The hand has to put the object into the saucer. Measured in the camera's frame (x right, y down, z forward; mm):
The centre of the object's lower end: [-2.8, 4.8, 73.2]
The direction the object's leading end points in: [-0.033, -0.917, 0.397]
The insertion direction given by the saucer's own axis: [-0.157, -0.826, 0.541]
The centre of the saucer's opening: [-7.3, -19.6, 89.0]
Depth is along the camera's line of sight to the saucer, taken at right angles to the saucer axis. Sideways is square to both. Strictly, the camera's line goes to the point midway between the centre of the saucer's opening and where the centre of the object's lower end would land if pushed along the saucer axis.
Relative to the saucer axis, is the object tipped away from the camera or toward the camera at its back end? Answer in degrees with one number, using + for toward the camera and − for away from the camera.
-10

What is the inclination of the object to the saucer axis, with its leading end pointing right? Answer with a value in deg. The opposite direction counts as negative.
7

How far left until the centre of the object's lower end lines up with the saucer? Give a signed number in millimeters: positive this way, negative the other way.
-0.1
